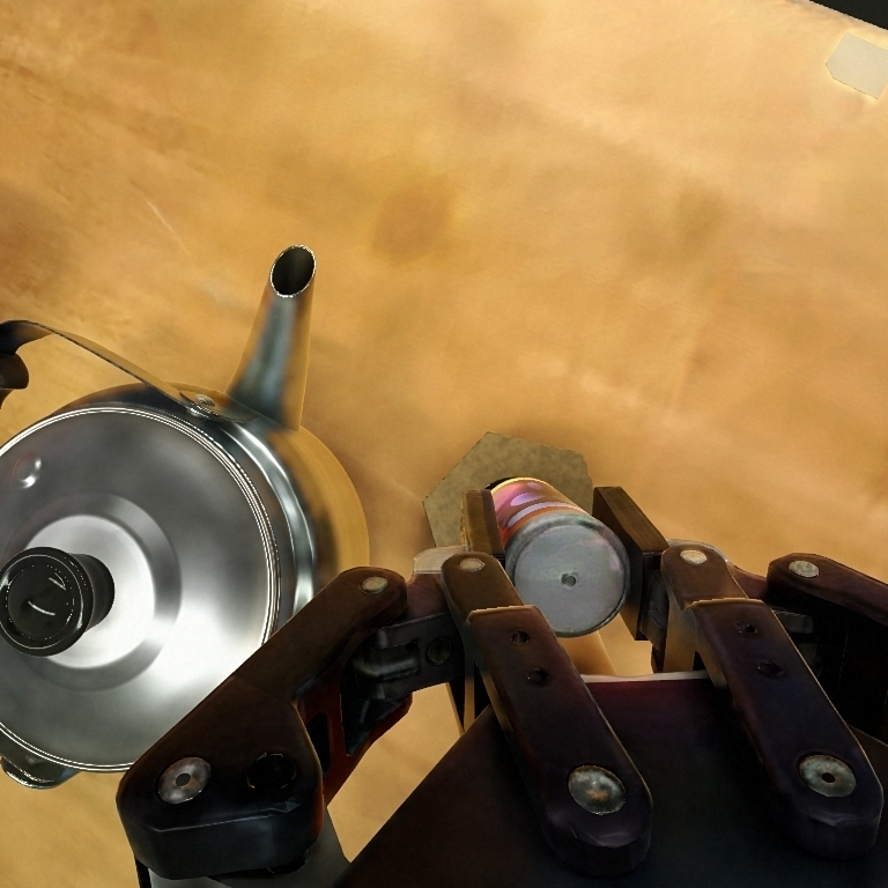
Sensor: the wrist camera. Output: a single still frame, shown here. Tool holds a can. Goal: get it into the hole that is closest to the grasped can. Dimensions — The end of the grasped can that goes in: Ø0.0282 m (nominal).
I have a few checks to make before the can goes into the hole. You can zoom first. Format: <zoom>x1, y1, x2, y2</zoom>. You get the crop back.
<zoom>390, 410, 620, 640</zoom>
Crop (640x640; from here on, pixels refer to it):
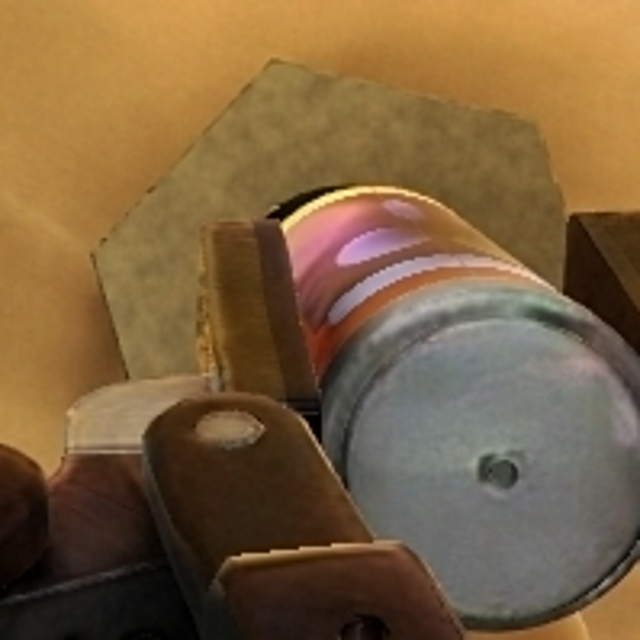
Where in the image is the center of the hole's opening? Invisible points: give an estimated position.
x=350, y=317
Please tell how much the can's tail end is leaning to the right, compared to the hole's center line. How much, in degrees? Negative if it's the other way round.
8
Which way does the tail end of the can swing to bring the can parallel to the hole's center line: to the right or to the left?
Left
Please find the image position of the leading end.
x=372, y=309
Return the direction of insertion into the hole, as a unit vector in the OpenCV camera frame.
[0.13, 0.05, 0.99]
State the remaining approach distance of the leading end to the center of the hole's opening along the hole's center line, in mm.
Can't tell exactly from nearly end-on: probably 0 to 15 mm. A look from the side would settle it.
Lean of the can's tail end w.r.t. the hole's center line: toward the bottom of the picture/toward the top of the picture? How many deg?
Down, 9°
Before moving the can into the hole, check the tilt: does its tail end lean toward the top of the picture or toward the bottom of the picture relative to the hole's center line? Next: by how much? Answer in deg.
Down, 9°
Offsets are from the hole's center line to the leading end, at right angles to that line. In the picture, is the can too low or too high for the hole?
It's too high in the picture.
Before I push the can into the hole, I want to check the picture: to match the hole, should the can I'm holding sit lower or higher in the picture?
lower
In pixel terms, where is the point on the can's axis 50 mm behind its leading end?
x=461, y=454
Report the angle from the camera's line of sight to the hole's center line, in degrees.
4°
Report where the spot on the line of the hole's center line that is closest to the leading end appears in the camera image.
x=348, y=324
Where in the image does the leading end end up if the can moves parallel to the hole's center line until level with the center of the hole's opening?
x=372, y=303
